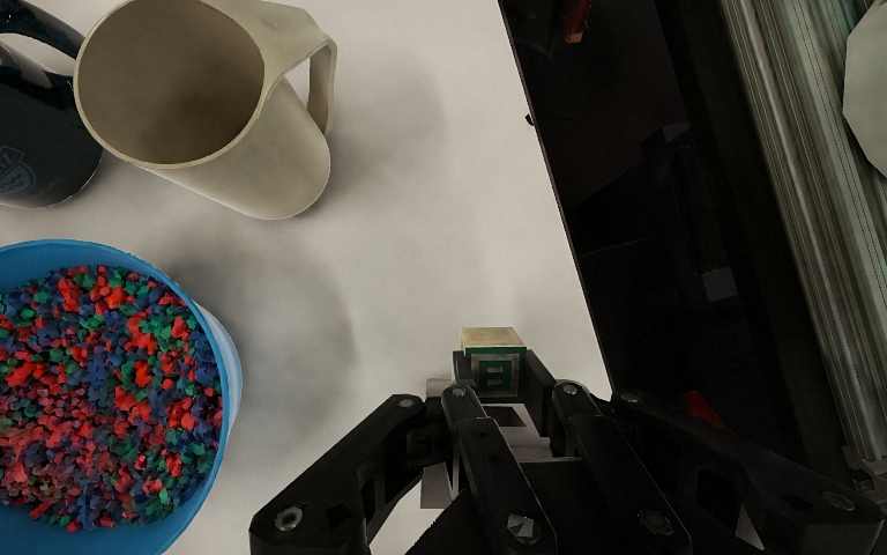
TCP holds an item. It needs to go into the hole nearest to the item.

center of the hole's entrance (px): [488, 415]
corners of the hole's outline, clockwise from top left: [456, 405], [511, 406], [527, 427], [461, 425]
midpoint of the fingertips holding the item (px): [491, 369]
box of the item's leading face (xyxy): [459, 375, 523, 404]
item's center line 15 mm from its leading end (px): [490, 361]
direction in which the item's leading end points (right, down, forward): [0.00, 0.98, 0.20]
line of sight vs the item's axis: 61 degrees
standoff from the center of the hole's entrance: 11.0 mm
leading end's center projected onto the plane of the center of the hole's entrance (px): [488, 410]
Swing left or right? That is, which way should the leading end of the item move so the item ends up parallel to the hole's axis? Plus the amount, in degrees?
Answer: 0 degrees
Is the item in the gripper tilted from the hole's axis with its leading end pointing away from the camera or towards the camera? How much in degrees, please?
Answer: 15 degrees away
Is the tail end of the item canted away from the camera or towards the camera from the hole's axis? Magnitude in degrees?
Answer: 15 degrees towards
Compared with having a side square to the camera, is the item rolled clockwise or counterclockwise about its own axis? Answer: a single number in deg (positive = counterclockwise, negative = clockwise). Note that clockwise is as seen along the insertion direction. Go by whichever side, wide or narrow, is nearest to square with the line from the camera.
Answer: +10
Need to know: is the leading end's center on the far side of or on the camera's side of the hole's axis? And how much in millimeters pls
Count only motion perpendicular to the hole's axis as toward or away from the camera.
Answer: 6.9 mm to the far side
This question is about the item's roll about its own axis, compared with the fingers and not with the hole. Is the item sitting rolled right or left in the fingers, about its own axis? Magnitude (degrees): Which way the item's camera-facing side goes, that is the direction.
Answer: 0 degrees
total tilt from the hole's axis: 15 degrees
